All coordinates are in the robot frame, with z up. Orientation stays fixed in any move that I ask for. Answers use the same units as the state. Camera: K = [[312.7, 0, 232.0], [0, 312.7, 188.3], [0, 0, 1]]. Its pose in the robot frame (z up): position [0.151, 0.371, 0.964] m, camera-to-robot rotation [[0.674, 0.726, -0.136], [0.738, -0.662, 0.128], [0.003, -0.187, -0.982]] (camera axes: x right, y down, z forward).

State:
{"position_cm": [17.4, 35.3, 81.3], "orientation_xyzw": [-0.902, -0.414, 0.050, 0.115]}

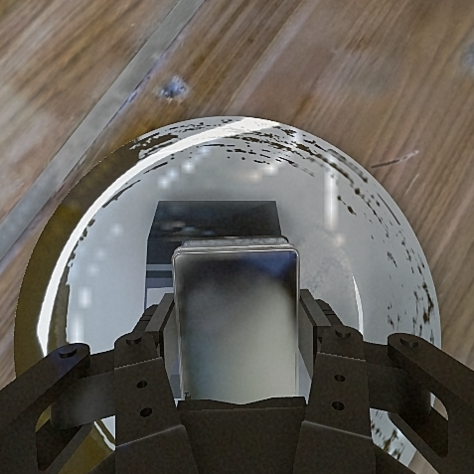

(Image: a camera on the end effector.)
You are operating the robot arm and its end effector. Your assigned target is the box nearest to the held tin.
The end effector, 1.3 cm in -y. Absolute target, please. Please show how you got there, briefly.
Now at [17.4, 35.3, 81.3]
Move by [0.0, -1.3, 0.0]
x: 17.4 + 0.0 = 17.4
y: 35.3 - 1.3 = 34.0
z: 81.3 + 0.0 = 81.3
Answer: [17.4, 34.0, 81.3]
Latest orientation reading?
[-0.902, -0.414, 0.050, 0.115]
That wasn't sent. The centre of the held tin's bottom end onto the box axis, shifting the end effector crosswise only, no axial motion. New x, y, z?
[17.2, 33.9, 81.3]
